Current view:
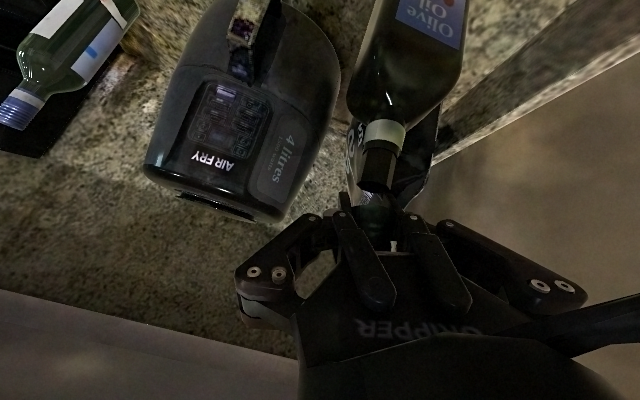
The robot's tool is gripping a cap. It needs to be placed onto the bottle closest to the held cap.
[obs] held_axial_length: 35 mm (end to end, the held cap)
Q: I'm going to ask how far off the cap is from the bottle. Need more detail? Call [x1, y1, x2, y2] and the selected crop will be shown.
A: [320, 170, 420, 270]
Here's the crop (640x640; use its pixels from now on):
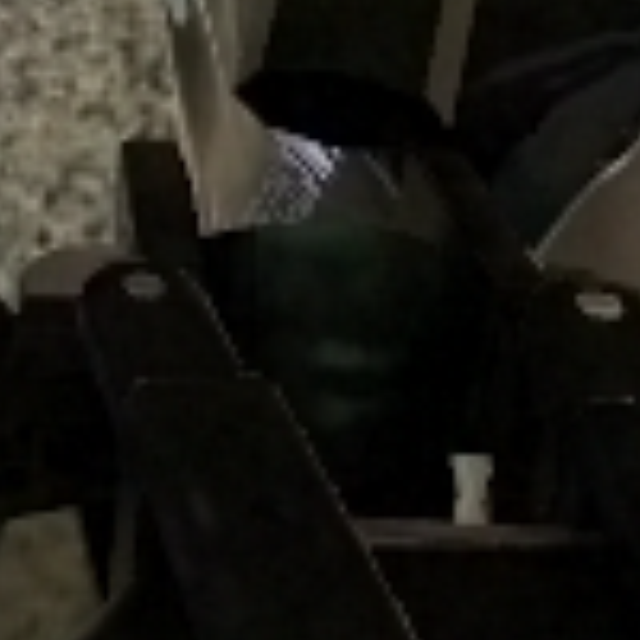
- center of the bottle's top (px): (337, 110)
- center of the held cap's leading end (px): (304, 261)
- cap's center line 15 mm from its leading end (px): (308, 388)
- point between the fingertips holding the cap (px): (280, 213)
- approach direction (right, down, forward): [0.27, -0.92, 0.27]
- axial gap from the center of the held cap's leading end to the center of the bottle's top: 18.1 mm
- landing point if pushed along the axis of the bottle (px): (336, 121)
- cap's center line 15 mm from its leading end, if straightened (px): (277, 384)
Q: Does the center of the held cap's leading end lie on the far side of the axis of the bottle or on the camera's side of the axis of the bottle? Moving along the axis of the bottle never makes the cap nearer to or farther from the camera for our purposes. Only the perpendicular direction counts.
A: far side
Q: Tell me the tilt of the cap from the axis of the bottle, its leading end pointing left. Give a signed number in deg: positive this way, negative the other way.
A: 13
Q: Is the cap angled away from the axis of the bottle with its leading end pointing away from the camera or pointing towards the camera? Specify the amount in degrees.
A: 0°
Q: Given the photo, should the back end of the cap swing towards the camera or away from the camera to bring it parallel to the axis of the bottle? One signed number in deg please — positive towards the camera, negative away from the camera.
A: 0
